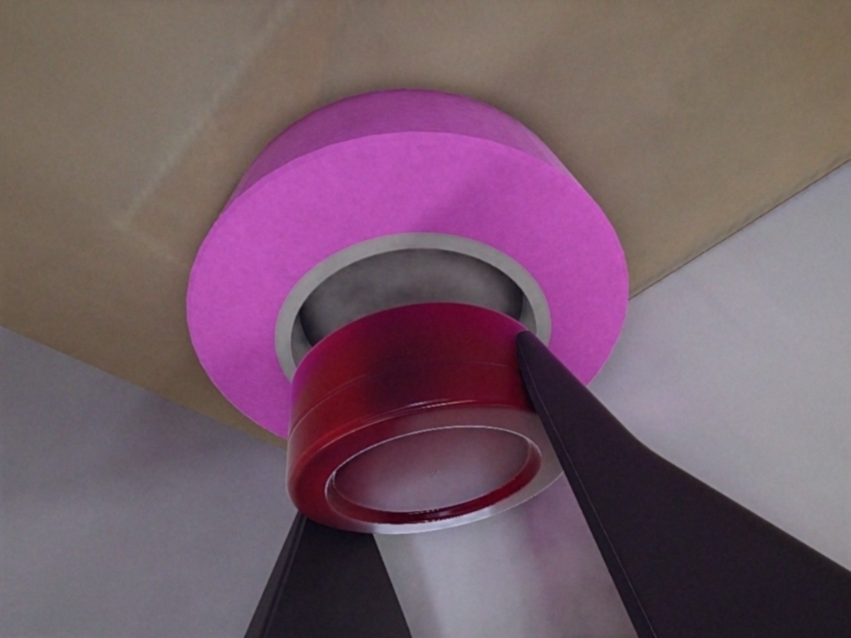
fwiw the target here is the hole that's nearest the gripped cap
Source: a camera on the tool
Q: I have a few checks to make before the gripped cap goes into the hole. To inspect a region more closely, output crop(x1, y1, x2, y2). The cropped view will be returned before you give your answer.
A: crop(200, 210, 620, 630)
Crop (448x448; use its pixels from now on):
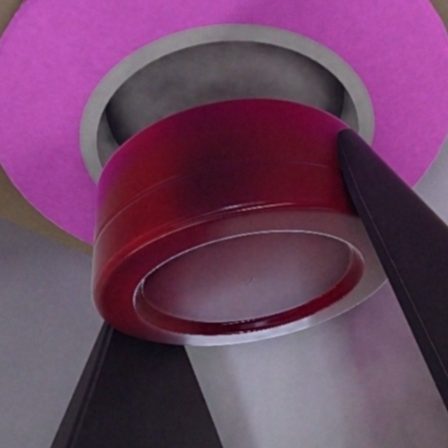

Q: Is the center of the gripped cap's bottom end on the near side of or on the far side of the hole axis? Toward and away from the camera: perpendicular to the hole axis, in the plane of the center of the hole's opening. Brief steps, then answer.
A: Leading end at [235, 193], hole at [230, 152]
Gap along the axis ≈ 7.8 mm
Pushed straight in, it lands at [232, 159]
Its miss has a component of 8.0 px to the far side
Scale that way ≈ 3.85 px/mm
Offset = 8.0 / 3.85 = 2.1 mm
Answer: far side

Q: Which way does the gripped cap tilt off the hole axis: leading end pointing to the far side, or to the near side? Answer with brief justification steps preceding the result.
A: Leading end at [235, 193]
10 mm back along its center line: [244, 247]
If it were straight, that would be at [240, 245]
The difference has a component of 3.0 px to the far side
At about 3.67 px/mm, that's 3.0 / 3.67 = 0.8 mm
Its rear end leans asin(0.8 / 10) = 5° that way, so its leading end points to the near side
Answer: near side

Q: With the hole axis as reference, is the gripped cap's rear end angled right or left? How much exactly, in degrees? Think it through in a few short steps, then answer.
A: Leading end at [235, 193]
10 mm back along its center line: [244, 247]
If it were straight, that would be at [240, 245]
The difference has a component of 3.9 px right
At about 6.56 px/mm, that's 3.9 / 6.56 = 0.6 mm
Its rear end leans asin(0.6 / 10) = 3° that way, so its leading end points left
Answer: right, 3 degrees
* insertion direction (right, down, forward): [-0.08, -0.66, 0.75]
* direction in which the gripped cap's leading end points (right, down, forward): [-0.15, -0.71, 0.69]
